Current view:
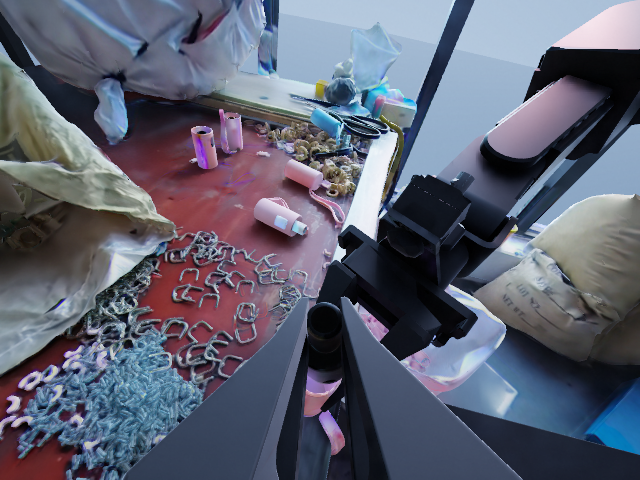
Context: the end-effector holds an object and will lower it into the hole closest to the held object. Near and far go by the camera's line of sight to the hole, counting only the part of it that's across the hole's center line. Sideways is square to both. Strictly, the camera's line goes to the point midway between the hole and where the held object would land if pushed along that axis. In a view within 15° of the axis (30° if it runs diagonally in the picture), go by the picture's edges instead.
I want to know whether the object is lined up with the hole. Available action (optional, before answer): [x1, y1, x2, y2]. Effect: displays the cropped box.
[250, 260, 420, 430]
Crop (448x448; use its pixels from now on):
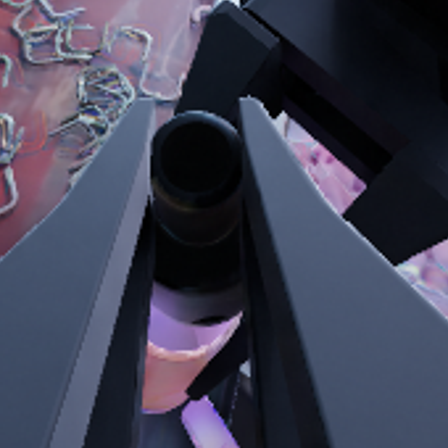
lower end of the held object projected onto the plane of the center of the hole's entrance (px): (183, 292)
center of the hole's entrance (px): (180, 283)
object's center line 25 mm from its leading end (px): (198, 215)
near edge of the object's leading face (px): (173, 322)
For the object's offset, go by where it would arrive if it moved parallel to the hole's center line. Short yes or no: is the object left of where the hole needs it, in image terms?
No
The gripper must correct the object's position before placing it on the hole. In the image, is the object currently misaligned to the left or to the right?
To the right
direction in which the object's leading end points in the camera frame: [0.03, 0.62, 0.78]
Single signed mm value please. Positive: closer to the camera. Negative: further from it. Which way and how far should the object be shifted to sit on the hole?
-1.5
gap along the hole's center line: 2.44 cm
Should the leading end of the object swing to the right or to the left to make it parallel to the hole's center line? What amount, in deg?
6 degrees left
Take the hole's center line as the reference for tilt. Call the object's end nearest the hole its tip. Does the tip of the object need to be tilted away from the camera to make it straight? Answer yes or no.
no
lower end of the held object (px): (199, 252)
